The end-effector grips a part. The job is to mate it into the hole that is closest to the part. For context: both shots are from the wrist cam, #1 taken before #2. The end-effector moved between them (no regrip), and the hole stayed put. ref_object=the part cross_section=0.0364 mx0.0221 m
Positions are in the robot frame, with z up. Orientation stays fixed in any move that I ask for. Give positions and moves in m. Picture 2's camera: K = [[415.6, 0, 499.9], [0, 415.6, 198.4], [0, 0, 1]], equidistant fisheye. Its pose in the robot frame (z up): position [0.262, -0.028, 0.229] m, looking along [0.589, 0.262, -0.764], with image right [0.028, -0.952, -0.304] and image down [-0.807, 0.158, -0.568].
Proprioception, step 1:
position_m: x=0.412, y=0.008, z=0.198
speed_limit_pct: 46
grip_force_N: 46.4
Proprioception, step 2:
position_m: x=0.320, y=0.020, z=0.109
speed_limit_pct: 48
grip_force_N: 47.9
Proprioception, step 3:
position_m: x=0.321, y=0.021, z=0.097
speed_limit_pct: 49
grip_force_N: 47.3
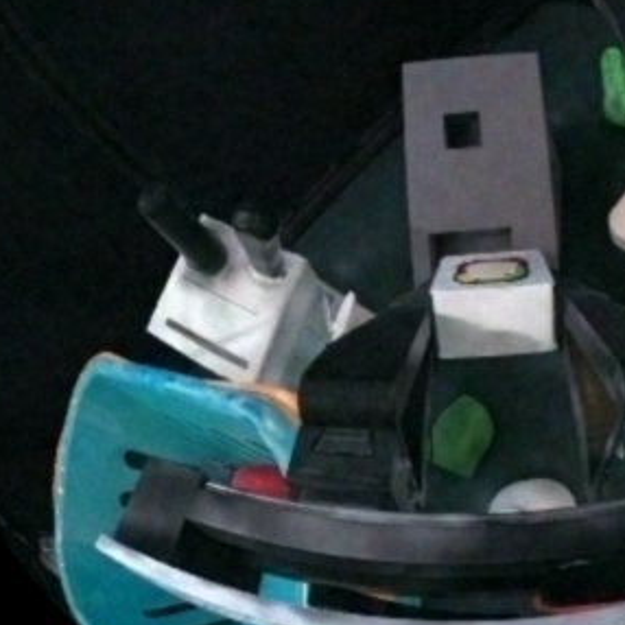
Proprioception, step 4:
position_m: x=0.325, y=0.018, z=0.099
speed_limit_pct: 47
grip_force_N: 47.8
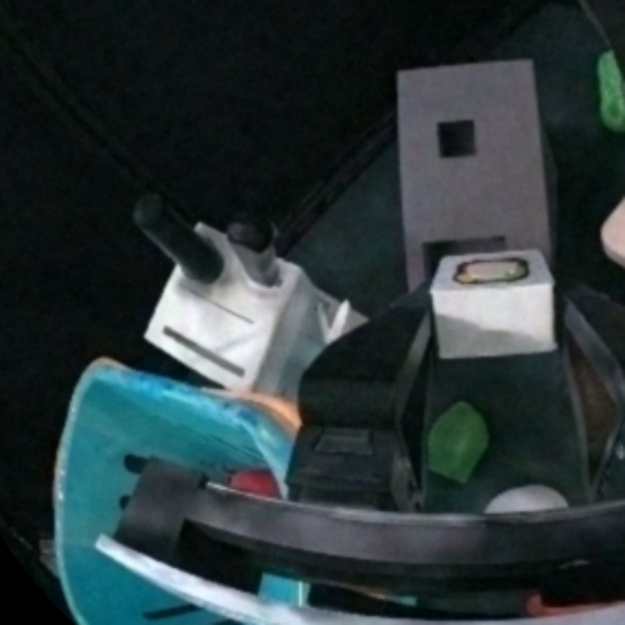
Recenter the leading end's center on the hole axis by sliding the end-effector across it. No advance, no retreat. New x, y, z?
x=0.327, y=0.030, z=0.104
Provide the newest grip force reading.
47.8 N
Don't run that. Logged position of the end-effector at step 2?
x=0.320, y=0.020, z=0.109
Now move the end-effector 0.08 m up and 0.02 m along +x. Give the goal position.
x=0.345, y=0.018, z=0.179
